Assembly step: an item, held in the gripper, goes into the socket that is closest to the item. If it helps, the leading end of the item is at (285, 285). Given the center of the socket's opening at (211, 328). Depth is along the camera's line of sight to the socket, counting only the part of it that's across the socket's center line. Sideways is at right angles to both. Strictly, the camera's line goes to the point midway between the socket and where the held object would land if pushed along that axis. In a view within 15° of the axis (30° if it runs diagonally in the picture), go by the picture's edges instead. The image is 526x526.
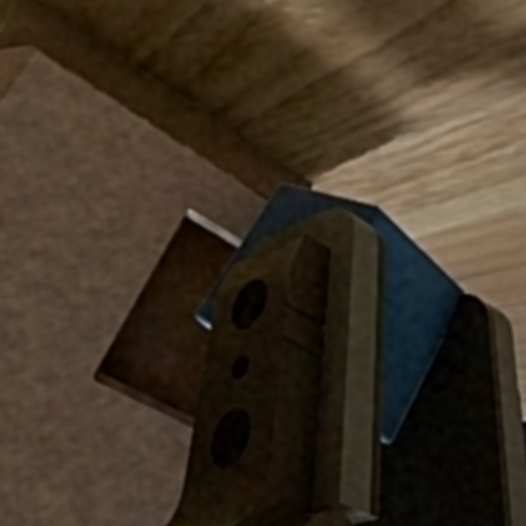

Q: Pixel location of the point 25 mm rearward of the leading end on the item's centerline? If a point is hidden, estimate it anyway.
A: (384, 325)

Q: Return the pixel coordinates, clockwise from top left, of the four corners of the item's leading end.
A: (280, 180), (366, 259), (291, 391), (192, 315)

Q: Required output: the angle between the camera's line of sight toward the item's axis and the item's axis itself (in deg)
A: 38°

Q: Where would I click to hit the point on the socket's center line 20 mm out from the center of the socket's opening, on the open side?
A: (267, 359)

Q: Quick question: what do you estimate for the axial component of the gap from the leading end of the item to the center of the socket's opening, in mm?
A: 7.4 mm

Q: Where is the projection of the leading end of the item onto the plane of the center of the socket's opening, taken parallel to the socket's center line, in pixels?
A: (265, 277)

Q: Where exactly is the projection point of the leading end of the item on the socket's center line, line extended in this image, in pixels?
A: (230, 338)

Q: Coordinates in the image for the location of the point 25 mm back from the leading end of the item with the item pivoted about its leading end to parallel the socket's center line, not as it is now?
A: (369, 318)

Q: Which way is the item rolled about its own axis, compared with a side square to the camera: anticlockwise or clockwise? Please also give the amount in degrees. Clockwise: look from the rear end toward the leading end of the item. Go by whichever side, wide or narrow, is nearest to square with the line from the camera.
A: clockwise, 14°

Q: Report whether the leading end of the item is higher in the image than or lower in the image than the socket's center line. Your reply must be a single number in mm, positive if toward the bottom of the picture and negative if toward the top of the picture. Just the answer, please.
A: -11.1

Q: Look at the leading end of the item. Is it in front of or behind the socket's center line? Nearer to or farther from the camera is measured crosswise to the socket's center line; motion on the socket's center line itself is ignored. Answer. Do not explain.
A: behind

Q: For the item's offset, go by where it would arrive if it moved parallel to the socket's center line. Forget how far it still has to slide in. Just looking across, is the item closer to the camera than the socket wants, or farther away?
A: farther away

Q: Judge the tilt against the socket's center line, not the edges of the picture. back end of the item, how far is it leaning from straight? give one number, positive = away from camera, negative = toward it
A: +7°

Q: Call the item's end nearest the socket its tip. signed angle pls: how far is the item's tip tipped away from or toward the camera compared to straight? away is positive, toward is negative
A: -7°

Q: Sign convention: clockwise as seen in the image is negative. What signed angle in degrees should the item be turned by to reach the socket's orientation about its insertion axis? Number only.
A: 6
